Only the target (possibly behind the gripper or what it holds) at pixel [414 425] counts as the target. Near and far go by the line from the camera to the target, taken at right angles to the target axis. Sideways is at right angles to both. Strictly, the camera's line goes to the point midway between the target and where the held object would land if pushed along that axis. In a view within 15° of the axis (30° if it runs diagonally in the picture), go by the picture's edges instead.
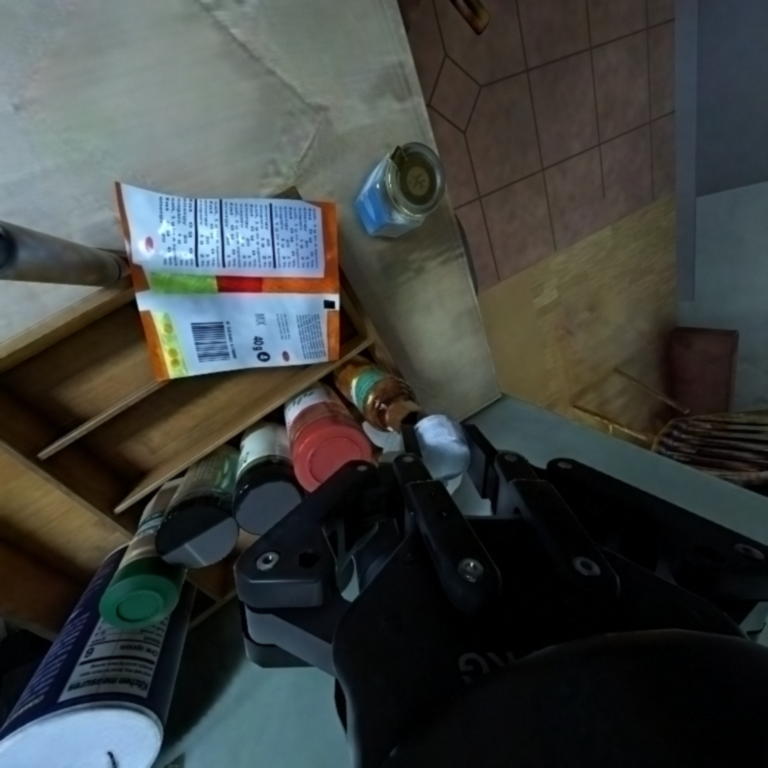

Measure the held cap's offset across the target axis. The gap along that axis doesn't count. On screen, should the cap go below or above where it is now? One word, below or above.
below

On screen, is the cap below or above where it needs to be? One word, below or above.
above

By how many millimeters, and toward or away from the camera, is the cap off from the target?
4.8 mm toward the camera.

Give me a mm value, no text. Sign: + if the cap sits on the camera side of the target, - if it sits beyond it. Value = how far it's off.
4.8

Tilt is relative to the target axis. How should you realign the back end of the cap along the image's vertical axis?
Tilt it up

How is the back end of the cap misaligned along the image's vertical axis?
Tilted down

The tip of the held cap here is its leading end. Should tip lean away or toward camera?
toward

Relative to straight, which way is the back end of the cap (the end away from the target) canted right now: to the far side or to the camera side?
Camera side
